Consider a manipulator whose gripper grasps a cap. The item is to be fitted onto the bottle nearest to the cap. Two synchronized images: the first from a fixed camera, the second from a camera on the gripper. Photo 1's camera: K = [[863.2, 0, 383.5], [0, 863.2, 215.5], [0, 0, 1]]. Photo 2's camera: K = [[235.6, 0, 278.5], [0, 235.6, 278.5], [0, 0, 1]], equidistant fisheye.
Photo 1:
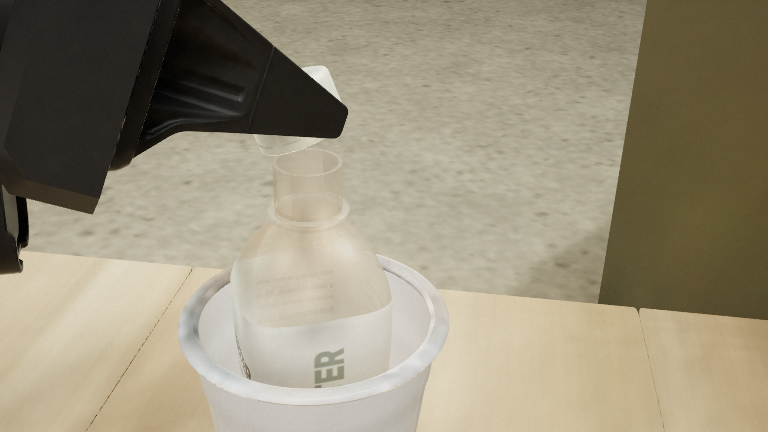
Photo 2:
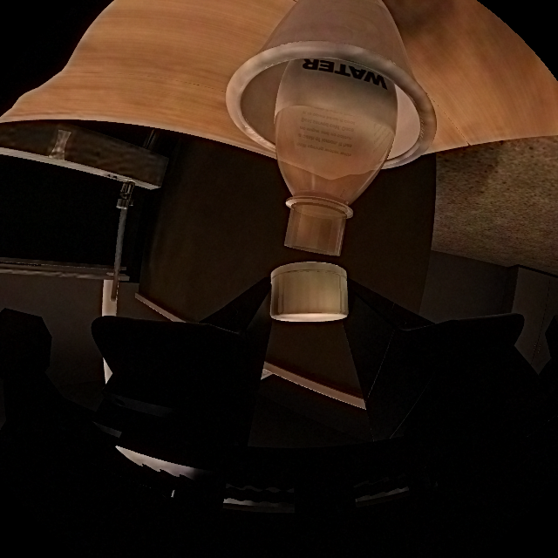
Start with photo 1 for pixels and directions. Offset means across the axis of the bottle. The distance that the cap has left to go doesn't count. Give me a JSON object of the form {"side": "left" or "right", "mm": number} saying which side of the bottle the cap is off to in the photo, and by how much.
{"side": "left", "mm": 0.8}

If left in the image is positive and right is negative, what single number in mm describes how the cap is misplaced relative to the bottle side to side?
+0.8 mm

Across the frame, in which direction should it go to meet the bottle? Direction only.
right

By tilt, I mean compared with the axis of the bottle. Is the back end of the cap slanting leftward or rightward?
It slants leftward.

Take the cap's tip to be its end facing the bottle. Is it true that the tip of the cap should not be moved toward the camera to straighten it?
Yes

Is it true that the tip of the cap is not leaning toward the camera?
No
